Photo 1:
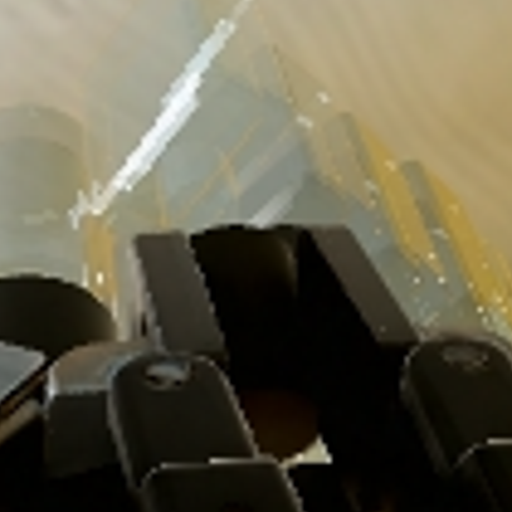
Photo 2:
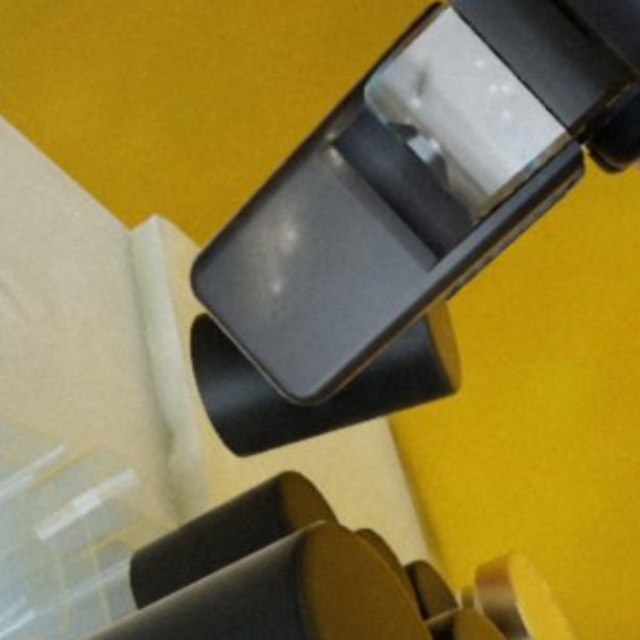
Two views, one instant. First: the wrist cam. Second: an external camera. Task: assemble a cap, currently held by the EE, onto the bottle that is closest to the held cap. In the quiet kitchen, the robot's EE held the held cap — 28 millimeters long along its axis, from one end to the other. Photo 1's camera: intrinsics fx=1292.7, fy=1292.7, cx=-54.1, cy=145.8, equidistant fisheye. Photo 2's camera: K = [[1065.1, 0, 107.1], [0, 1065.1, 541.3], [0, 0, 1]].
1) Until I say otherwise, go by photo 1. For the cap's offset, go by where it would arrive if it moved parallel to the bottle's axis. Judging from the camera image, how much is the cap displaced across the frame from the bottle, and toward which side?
1.9 mm toward the right
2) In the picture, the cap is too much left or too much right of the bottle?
Too much right
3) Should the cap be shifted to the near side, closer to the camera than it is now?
No
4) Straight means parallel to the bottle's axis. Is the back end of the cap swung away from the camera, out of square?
Yes
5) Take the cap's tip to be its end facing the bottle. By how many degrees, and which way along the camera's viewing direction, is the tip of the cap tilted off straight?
12° toward the camera
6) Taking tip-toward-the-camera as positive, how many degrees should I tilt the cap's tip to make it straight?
-12 degrees
